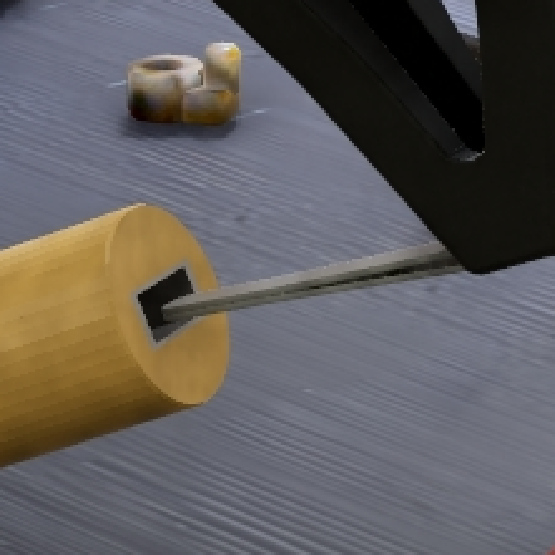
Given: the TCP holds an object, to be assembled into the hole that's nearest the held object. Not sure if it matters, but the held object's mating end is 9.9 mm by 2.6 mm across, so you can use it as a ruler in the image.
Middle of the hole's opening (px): x=169, y=304
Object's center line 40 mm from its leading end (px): x=430, y=259
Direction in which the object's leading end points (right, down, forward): [-0.85, 0.15, 0.50]
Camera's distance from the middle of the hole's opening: 71.1 cm
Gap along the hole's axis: 1 mm
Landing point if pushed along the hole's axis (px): x=166, y=311
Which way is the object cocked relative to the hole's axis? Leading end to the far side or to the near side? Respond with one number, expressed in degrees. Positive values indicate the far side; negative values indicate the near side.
0
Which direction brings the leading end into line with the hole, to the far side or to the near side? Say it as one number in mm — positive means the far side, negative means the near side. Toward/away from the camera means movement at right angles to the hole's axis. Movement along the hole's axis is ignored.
1
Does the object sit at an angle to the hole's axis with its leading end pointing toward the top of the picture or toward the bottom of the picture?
Up
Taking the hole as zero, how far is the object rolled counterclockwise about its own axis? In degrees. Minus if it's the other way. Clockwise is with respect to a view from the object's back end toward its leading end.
-2
